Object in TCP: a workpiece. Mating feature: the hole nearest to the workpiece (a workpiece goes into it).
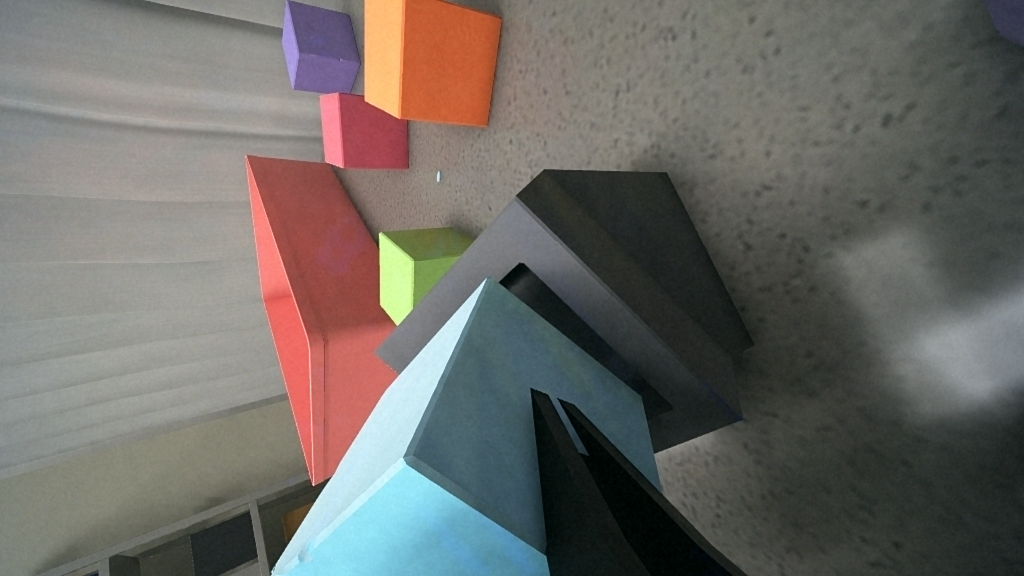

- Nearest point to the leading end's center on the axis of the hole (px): (523, 400)
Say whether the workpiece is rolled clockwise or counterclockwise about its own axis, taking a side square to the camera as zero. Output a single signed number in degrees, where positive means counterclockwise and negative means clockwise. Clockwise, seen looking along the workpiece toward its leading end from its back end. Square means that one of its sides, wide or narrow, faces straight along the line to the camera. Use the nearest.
-29.1
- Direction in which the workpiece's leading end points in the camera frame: [0.14, -0.44, 0.89]
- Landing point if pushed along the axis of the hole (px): (516, 374)
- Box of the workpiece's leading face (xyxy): [385, 273, 643, 483]
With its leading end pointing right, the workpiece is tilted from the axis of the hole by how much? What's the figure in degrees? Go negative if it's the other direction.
-9.0
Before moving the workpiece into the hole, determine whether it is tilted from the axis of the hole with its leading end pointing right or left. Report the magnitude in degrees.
Left, 9.0°
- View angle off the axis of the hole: 45.8°
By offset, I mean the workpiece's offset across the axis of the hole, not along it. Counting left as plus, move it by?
-5.3 mm
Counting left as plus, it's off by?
5.3 mm
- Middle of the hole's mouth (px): (531, 381)
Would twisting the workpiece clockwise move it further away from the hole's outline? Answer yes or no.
No
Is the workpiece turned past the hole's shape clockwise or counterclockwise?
counterclockwise
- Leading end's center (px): (507, 393)
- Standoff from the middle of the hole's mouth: 8.3 mm
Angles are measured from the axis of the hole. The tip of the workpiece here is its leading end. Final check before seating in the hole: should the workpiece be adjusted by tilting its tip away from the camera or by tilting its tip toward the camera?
It should be adjusted by tilting its tip 7.5° toward the camera.
